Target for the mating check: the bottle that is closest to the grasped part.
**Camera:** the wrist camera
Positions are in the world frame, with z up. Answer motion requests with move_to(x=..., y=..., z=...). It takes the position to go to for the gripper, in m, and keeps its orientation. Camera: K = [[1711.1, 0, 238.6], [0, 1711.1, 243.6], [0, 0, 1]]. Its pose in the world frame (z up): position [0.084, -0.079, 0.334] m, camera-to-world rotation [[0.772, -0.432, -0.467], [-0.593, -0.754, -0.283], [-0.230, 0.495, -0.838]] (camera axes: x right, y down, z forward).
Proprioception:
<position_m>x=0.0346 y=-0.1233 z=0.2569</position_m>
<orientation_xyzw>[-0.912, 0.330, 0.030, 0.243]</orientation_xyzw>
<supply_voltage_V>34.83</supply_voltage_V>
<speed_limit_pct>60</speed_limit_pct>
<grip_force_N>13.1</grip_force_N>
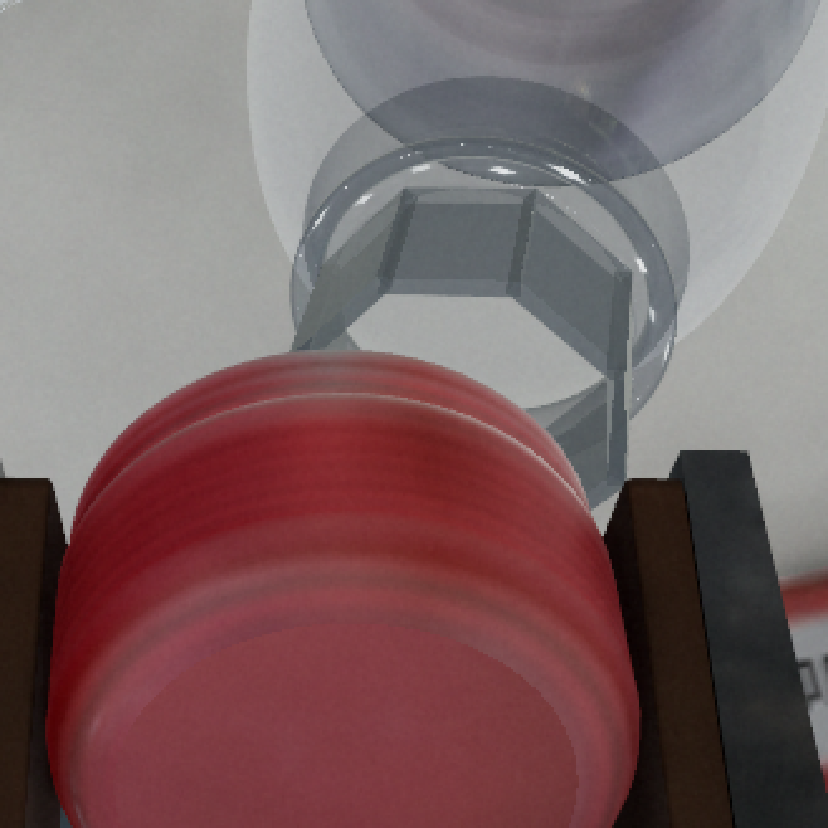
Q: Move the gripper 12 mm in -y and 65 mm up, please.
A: move_to(x=0.0346, y=-0.1353, z=0.3219)
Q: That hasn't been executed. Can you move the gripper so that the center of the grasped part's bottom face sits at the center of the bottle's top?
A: move_to(x=0.0336, y=-0.1324, z=0.2305)
